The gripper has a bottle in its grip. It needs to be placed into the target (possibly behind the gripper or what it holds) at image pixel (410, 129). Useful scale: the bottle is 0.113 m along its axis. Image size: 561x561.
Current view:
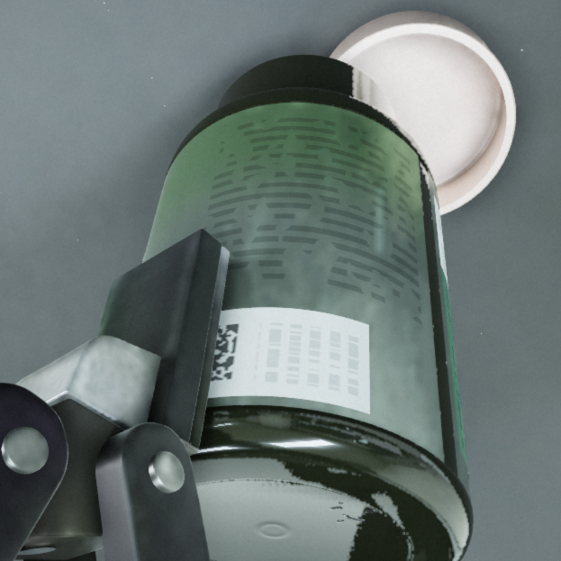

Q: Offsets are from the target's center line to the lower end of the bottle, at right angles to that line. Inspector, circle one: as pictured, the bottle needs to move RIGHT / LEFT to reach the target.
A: Right
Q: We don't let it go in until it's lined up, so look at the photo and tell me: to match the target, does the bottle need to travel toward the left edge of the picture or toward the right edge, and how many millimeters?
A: Toward the right edge, 27.6 mm
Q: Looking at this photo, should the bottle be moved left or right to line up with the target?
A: It should be moved right.
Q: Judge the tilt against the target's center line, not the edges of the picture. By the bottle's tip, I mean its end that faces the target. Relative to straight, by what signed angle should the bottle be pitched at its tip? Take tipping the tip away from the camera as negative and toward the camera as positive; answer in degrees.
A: -14°
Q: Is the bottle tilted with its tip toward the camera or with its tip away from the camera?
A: It's tilted 14° with its tip toward the camera.
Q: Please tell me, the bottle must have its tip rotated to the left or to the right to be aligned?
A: To the left.
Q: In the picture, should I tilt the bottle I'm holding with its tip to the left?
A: Yes
